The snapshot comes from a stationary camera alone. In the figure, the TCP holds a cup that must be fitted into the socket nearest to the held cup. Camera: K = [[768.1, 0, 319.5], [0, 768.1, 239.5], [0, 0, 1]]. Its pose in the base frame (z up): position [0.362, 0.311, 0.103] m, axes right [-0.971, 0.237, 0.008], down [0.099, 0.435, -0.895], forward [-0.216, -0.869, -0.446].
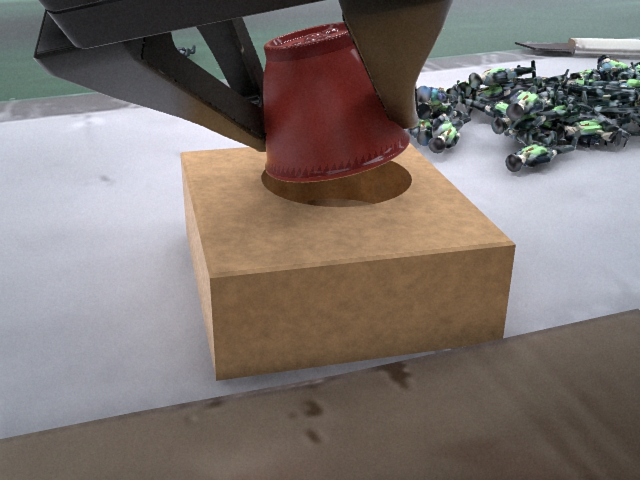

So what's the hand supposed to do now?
Swing the cup's upper end 13° to the right and 2° nearer to the camera, pivoting on its lower end. Then push it straight in.
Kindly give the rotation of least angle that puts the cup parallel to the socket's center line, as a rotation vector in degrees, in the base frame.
[-6, -12, 0]
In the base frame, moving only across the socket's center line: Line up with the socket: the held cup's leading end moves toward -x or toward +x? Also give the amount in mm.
0 mm
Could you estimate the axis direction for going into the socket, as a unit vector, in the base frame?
[0.00, 0.00, -1.00]
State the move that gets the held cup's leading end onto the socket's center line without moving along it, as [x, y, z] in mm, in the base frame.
[0.1, -0.3, 0.0]
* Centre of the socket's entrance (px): (336, 176)
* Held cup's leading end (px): (337, 154)
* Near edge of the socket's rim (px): (335, 207)
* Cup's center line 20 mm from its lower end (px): (321, 80)
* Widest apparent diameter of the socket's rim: 150 px
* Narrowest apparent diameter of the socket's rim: 56 px
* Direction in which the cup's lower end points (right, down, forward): [0.21, 0.89, 0.39]
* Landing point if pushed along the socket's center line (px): (337, 176)
